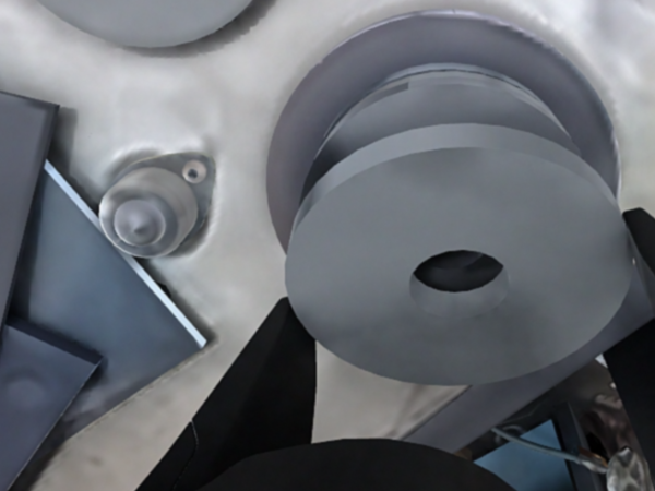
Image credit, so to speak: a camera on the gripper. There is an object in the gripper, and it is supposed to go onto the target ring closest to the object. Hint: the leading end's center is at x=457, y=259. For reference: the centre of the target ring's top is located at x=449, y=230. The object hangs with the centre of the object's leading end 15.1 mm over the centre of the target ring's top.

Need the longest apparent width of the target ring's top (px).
301 px
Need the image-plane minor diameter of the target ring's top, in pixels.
271 px
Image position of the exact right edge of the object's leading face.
x=623, y=246
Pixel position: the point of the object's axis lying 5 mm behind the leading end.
x=458, y=276
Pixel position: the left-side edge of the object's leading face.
x=293, y=272
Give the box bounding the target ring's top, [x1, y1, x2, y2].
[298, 83, 597, 355]
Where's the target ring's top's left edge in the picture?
x=298, y=244
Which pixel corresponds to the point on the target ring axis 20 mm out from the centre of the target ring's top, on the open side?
x=452, y=271
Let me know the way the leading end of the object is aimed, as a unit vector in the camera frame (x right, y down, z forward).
[-0.03, -0.60, 0.80]
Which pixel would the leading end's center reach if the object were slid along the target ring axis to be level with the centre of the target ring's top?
x=454, y=229
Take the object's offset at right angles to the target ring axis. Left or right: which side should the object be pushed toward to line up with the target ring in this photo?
left
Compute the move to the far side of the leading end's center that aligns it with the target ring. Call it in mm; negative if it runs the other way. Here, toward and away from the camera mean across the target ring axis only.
0.1
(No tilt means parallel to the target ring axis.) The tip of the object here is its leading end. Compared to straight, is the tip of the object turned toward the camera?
Yes
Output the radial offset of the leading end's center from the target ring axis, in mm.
1.3 mm
